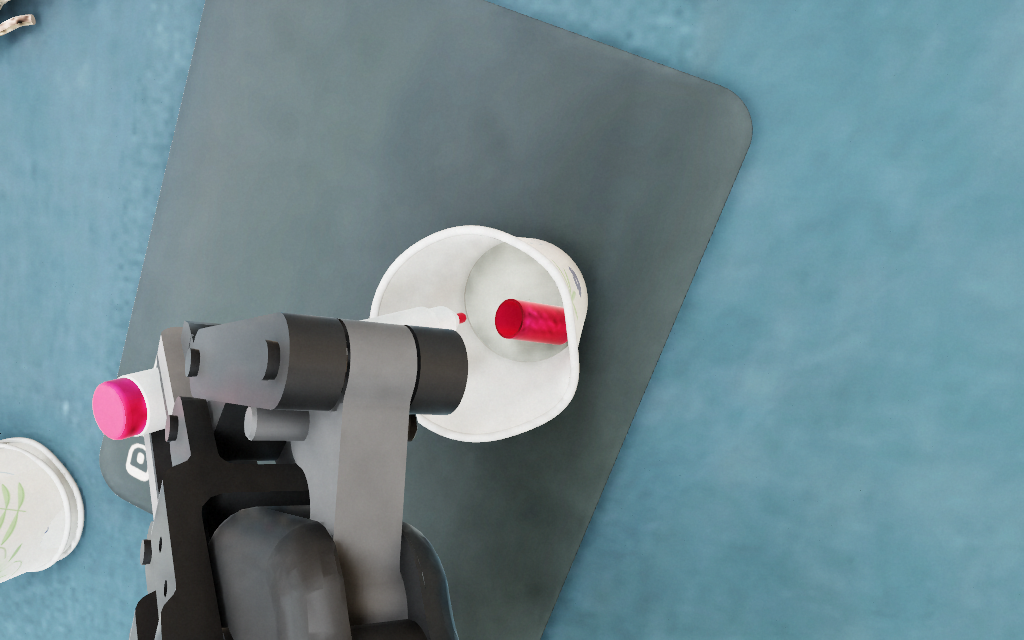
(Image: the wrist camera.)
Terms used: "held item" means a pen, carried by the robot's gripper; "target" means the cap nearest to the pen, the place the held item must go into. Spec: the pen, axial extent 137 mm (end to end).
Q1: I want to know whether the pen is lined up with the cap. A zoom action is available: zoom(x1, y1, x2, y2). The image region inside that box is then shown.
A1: zoom(390, 240, 560, 410)
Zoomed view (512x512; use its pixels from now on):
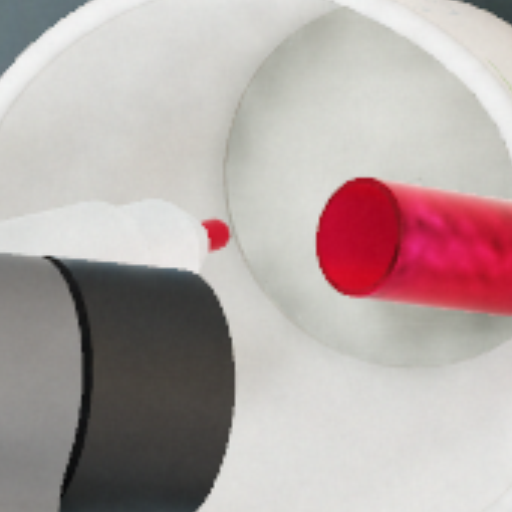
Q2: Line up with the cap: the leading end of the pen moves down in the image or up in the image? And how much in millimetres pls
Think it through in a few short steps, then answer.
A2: Leading end at x=221, y=232, cap at x=357, y=236
Gap along the axis ≈ 23.1 mm
Pushed straight in, it lands at x=352, y=250
Its miss has a component of 14.6 px down in the image
Scale that way ≈ 7.79 px/mm
Offset = 14.6 / 7.79 = 1.9 mm
So: Up, 1.9 mm
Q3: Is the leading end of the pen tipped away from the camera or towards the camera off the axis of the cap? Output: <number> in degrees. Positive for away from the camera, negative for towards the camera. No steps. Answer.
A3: 14
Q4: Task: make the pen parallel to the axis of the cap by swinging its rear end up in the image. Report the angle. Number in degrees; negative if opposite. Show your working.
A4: Leading end at x=221, y=232
10 mm back along its center line: x=173, y=245
If it were straight, that would be at x=160, y=224
The difference has a component of 19.0 px down in the image
At about 8.48 px/mm, that's 19.0 / 8.48 = 2.2 mm
Its rear end leans asin(2.2 / 10) = 13° that way, so its leading end points up in the image
So: 13
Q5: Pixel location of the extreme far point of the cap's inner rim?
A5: x=320, y=231
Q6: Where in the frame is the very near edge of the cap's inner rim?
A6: x=396, y=242
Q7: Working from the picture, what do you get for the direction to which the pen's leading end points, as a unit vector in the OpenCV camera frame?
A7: [0.51, -0.15, 0.85]
